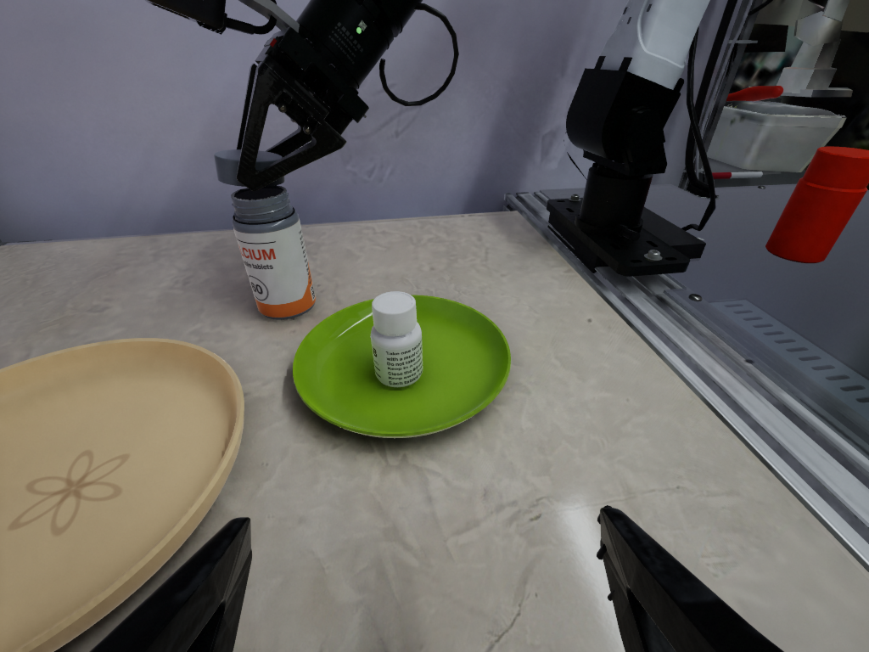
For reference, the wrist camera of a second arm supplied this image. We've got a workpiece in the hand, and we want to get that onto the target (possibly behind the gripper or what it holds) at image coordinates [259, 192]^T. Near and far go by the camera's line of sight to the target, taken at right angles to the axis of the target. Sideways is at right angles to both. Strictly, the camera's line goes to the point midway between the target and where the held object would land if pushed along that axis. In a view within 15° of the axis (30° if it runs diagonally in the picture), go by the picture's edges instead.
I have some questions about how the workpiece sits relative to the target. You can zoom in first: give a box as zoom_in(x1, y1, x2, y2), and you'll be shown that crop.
zoom_in(200, 110, 320, 230)
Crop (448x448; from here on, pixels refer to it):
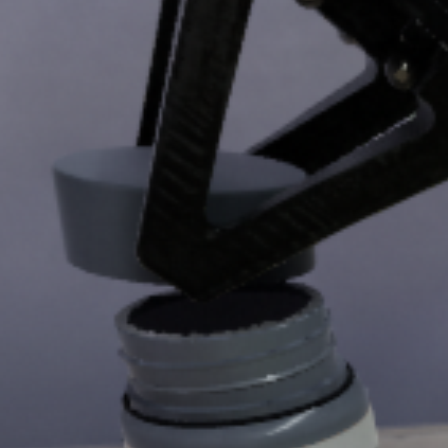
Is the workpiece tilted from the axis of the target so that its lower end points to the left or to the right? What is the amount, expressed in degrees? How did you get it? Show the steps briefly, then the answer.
Lower end at [194, 258]
10 mm back along its center line: [188, 208]
If it were straight, that would be at [181, 209]
The difference has a component of 7.0 px to the right
At about 5.11 px/mm, that's 7.0 / 5.11 = 1.4 mm
Its upper end leans asin(1.4 / 10) = 8° that way, so its lower end points to the left
Answer: 8 deg left
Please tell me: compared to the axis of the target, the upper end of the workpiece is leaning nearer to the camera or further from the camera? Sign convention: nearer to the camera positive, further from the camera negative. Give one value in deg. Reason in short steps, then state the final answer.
If it were straight, the workpiece would be seen about 76° from end-on
It's seen about 77° from end-on
Its upper end leans 77 - 76 = 1° further from the camera, so its lower end points nearer to the camera
Answer: -1
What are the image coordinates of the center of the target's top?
[220, 306]
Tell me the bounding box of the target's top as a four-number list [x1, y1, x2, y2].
[114, 278, 323, 337]
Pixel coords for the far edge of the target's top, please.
[213, 280]
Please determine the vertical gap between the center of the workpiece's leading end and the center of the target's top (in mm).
5.4
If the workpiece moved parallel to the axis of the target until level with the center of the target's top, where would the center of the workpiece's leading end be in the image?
[200, 284]
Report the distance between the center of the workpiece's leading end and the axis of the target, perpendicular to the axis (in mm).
18.8
